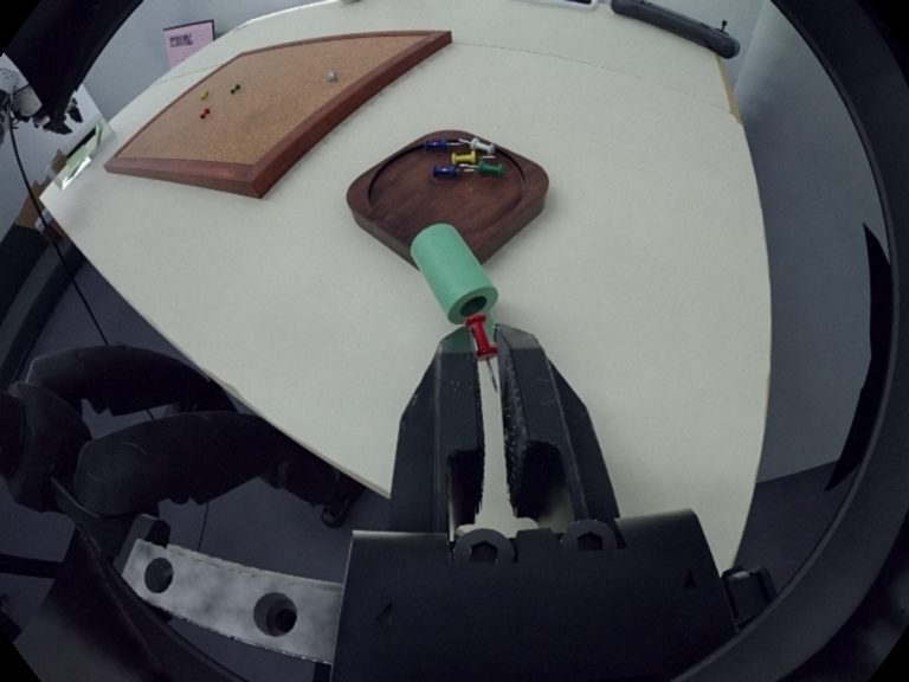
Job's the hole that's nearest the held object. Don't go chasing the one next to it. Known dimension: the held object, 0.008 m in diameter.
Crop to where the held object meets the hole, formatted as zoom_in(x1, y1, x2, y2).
zoom_in(410, 250, 580, 420)
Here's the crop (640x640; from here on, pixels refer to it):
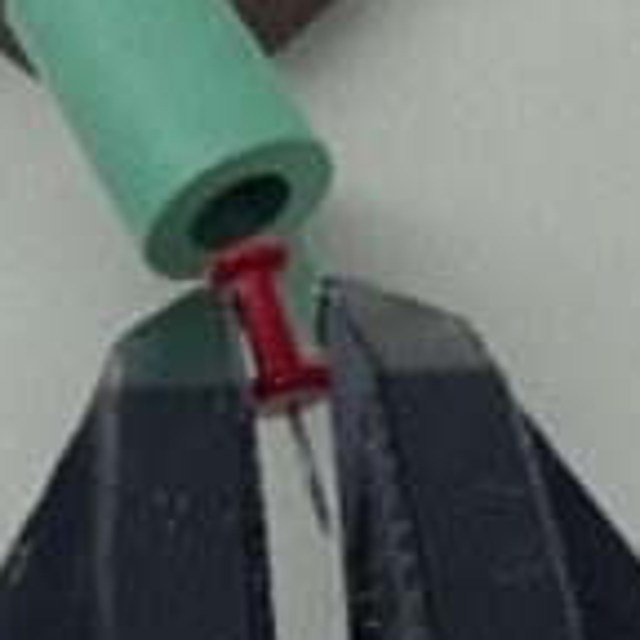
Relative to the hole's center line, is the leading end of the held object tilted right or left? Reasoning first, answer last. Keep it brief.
Leading end at (245, 256)
20 mm back along its center line: (316, 492)
If it were straight, that would be at (370, 464)
The difference has a component of 61.2 px left
At about 13.55 px/mm, that's 61.2 / 13.55 = 4.5 mm
Its tail end leans asin(4.5 / 20) = 13° that way, so its leading end points right
Final answer: right
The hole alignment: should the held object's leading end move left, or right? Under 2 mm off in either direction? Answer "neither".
neither
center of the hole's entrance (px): (240, 213)
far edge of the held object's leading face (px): (255, 271)
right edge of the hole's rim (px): (290, 182)
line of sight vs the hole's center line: 61°
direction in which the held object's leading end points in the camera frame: [-0.24, -0.90, 0.36]
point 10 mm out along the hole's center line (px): (299, 308)
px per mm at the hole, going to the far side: 5.9
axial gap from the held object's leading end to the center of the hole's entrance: 4.7 mm
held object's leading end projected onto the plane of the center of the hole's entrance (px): (218, 212)
